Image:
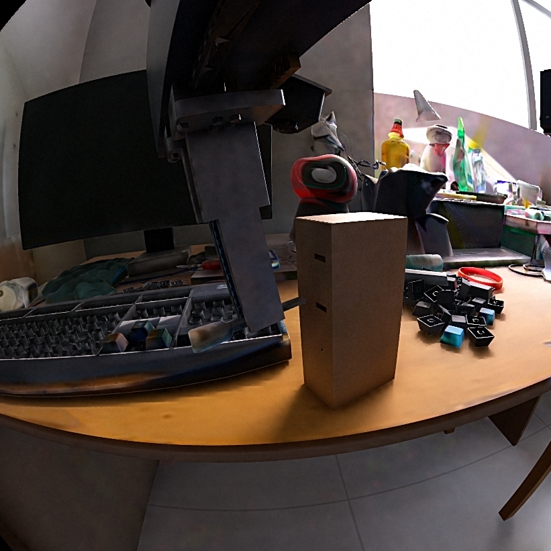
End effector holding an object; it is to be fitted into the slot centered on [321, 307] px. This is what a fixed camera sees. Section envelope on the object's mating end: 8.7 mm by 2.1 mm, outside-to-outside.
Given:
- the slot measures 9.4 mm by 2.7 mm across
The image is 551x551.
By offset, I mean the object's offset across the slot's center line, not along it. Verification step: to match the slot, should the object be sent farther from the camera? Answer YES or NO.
NO
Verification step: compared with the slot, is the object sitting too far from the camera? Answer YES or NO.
YES
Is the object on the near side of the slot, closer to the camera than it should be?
No
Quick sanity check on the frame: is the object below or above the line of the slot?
Above
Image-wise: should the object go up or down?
Down
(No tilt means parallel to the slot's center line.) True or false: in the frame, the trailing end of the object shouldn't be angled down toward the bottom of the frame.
True
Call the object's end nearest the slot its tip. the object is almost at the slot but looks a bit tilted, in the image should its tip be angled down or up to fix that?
its tip should be angled down.
